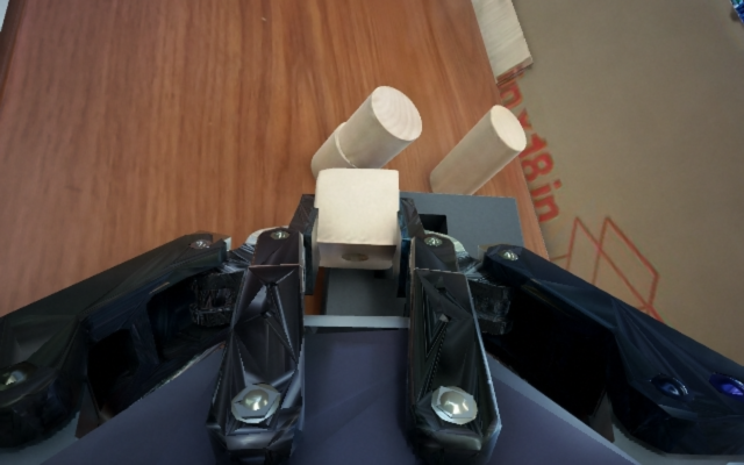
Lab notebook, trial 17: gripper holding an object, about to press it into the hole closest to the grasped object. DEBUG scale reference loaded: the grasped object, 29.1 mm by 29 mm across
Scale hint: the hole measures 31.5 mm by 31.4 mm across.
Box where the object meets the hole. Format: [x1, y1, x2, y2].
[130, 95, 500, 465]
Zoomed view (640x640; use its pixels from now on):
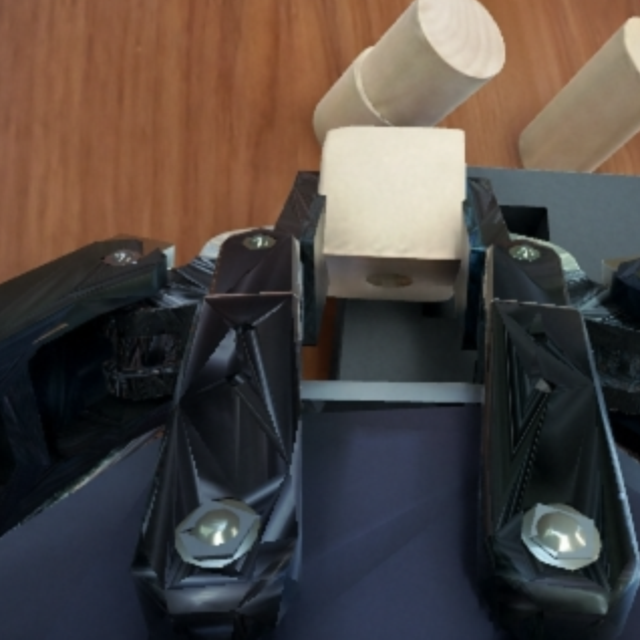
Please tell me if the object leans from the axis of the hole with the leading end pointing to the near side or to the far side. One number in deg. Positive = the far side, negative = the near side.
7.0
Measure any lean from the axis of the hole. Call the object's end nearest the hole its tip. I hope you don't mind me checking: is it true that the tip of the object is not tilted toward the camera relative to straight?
Yes
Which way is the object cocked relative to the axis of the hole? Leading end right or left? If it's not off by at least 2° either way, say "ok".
ok
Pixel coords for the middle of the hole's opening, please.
[487, 259]
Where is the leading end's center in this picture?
[390, 242]
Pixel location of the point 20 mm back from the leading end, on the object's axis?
[391, 208]
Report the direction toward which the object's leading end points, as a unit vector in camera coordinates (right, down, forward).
[-0.06, 0.36, 0.93]
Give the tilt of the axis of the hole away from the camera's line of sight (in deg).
28.1°
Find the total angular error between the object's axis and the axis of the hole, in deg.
7.1°
